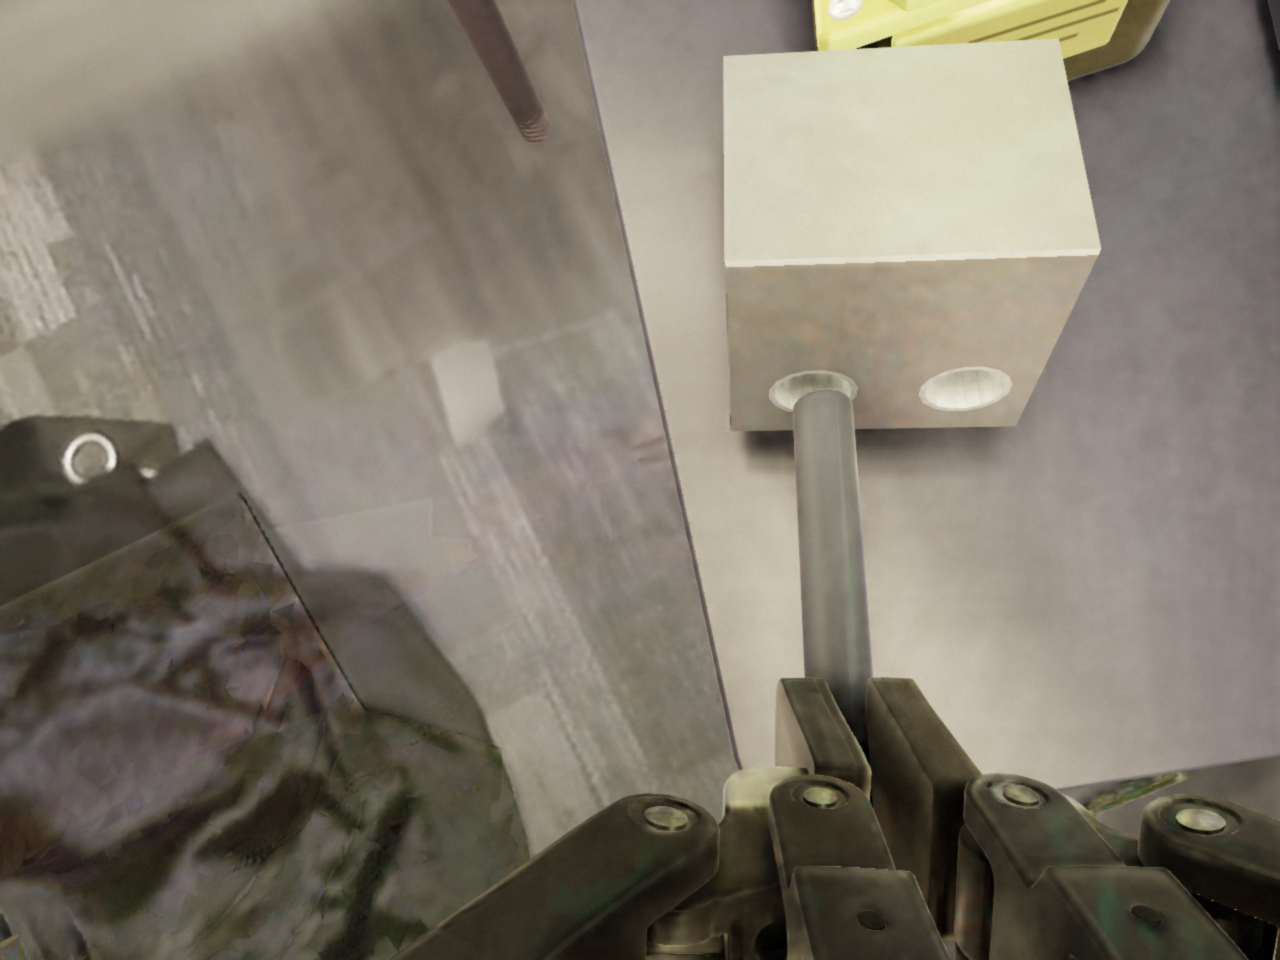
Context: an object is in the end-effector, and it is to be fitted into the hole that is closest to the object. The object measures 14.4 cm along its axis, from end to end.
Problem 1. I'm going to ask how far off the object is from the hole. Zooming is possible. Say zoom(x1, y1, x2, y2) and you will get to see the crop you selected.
zoom(640, 320, 940, 620)
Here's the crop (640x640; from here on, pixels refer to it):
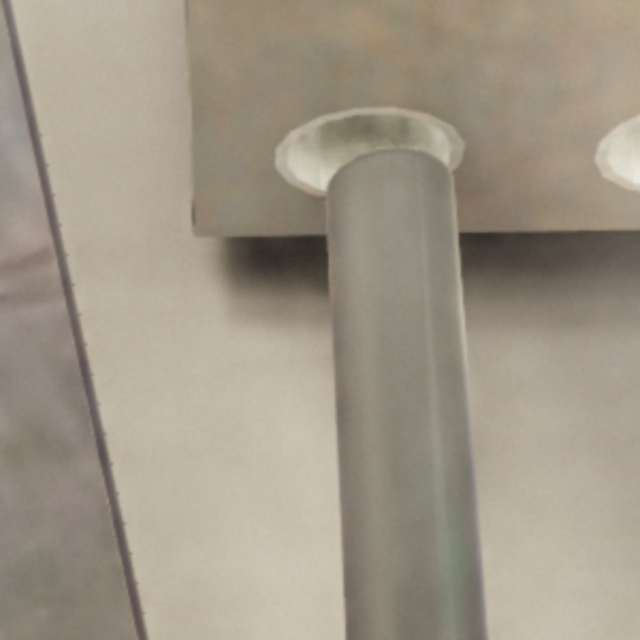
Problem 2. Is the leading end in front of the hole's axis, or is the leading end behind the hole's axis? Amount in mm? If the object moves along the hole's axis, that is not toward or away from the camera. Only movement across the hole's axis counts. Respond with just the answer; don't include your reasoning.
1.6 mm behind
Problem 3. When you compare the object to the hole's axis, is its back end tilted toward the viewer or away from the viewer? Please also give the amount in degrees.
1 degree toward
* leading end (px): (389, 169)
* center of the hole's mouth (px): (368, 155)
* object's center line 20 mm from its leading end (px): (402, 369)
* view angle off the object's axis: 59 degrees
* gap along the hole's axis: 0.6 mm
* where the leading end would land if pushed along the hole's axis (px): (389, 163)
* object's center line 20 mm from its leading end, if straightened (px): (400, 371)
